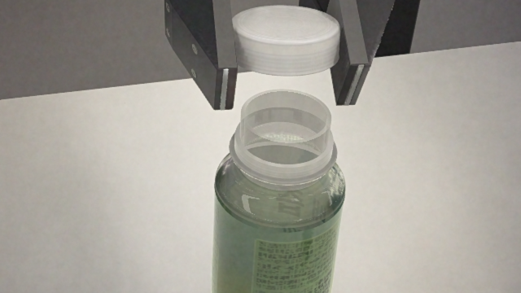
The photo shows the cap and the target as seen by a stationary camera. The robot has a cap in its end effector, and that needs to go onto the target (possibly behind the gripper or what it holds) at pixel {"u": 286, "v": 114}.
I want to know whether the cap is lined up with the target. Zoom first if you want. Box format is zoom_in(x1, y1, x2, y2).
zoom_in(190, 0, 380, 190)
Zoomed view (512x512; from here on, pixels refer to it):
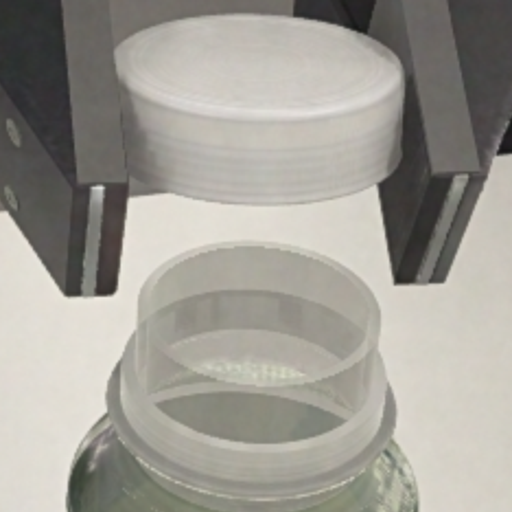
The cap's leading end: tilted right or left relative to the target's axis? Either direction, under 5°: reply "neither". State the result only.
neither
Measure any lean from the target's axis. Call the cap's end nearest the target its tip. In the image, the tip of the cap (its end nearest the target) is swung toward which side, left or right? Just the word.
right
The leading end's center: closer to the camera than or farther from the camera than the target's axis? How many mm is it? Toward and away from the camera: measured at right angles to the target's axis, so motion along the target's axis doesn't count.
Closer, 2.7 mm
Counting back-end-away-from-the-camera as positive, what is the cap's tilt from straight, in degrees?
9 degrees
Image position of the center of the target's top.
(259, 309)
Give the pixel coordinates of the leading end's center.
(253, 145)
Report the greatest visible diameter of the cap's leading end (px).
297 px
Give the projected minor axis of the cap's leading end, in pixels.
113 px
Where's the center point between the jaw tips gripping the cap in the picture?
(268, 242)
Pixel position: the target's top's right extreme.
(382, 320)
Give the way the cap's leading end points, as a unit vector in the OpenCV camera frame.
[-0.02, 0.87, 0.49]
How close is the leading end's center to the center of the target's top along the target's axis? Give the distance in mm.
28.5 mm
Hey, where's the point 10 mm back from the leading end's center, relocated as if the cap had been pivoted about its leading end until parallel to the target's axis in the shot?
(258, 79)
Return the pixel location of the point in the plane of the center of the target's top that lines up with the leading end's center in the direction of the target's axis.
(239, 319)
